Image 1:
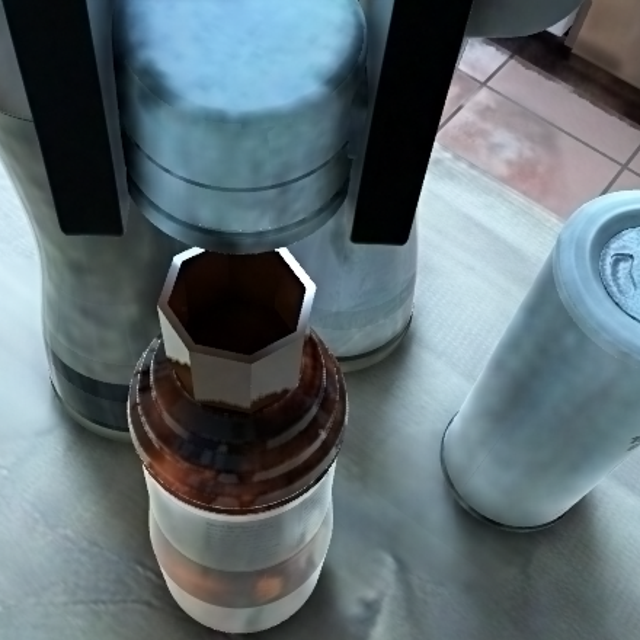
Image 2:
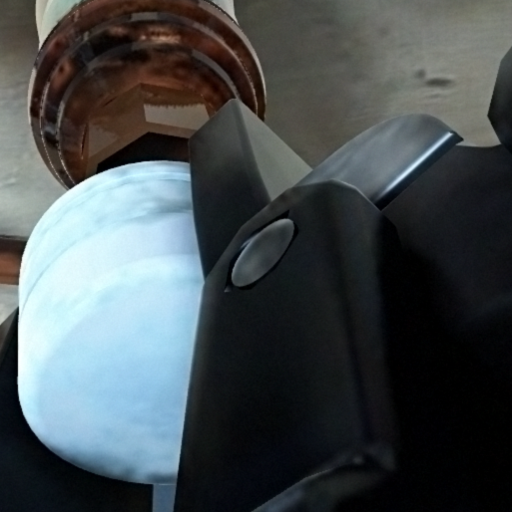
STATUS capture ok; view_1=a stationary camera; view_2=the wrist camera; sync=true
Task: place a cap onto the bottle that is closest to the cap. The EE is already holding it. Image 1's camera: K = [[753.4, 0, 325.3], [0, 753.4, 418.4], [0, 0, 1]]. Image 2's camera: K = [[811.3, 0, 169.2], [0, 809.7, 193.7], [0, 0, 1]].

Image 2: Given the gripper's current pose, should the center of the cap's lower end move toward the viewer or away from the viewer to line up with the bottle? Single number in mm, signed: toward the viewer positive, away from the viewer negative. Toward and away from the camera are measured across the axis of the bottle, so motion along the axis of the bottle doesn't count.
-3.3
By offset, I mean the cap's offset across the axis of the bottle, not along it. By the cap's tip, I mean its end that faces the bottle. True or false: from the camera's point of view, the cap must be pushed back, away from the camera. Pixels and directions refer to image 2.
True
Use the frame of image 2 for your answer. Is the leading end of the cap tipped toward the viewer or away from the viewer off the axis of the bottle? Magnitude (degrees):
1 degree toward
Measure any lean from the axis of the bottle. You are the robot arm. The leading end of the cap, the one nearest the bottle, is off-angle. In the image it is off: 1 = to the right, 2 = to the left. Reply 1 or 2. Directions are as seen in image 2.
2
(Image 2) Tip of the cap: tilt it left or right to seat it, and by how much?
Right by 2°
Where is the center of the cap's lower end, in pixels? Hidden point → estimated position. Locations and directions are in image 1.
[239, 160]
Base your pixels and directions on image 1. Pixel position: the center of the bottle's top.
[237, 295]
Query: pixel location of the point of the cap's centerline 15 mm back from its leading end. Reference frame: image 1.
[240, 63]
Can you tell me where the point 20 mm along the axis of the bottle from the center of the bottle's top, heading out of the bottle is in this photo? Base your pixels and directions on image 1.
[236, 206]
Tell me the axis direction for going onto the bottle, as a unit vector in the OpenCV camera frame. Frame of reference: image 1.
[-0.10, 0.44, 0.90]
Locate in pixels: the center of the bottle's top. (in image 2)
[162, 201]
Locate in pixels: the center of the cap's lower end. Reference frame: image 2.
[154, 275]
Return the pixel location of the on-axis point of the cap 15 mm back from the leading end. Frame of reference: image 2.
[170, 361]
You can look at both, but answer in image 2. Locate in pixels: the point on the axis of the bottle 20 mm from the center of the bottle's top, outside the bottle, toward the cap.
[175, 278]
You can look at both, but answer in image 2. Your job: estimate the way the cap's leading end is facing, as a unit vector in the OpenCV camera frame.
[-0.12, -0.46, 0.88]
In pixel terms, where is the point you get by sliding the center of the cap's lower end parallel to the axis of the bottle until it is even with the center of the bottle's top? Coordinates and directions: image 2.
[143, 182]
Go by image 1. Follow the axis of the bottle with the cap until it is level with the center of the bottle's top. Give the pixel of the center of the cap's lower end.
[240, 274]
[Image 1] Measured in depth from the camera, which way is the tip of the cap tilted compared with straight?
Away from the camera
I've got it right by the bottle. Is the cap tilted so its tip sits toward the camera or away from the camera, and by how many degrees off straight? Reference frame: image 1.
Tip away from the camera, 2°
